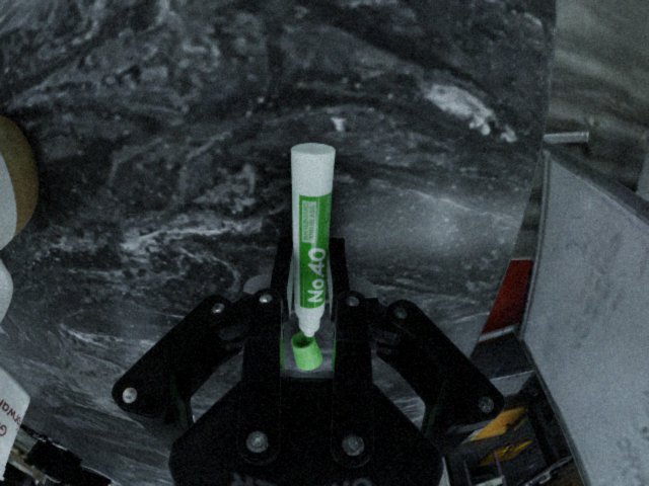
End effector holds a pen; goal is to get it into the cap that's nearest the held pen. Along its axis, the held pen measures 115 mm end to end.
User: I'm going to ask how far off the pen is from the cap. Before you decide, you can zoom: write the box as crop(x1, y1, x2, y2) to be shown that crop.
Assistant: crop(260, 280, 370, 390)
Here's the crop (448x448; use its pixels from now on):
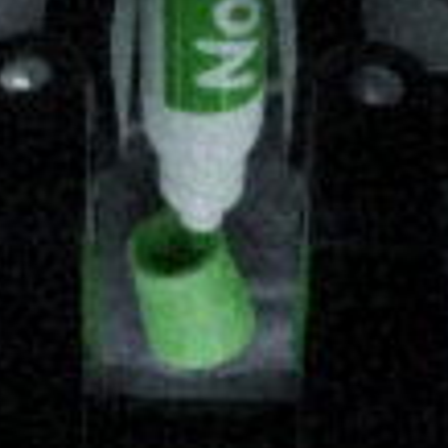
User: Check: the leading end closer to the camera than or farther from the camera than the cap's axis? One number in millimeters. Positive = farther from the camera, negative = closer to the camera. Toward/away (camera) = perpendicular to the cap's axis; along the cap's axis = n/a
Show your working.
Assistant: Leading end at (200, 242), cap at (174, 241)
Gap along the axis ≈ 8.3 mm
Pushed straight in, it lands at (210, 277)
Its miss has a component of 45.0 px closer to the camera
Scale that way ≈ 4.71 px/mm
Offset = 45.0 / 4.71 = 9.6 mm
Final answer: -9.6
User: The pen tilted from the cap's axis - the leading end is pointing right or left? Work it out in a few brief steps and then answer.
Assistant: Leading end at (200, 242)
30 mm back along its center line: (202, 97)
If it were straight, that would be at (158, 97)
The difference has a component of 41.9 px right
At about 7.39 px/mm, that's 41.9 / 7.39 = 5.7 mm
Its rear end leans asin(5.7 / 30) = 11° that way, so its leading end points left
Final answer: Left
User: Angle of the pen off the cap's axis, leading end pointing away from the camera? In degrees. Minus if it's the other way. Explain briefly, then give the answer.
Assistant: If it were straight, the pen would be seen about 43° from end-on
It's seen about 40° from end-on
Its rear end leans 43 - 40 = 3° closer to the camera, so its leading end points farther from the camera
Final answer: 3
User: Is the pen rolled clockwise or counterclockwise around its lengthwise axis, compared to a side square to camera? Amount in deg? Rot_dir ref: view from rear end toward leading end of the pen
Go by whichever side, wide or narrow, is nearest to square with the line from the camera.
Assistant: Hard to tell from this view: somewhere between 18 degrees clockwise and 11 degrees counterclockwise. I'd look again from closer, or from another side.
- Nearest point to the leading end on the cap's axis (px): (163, 206)
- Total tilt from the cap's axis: 11 degrees
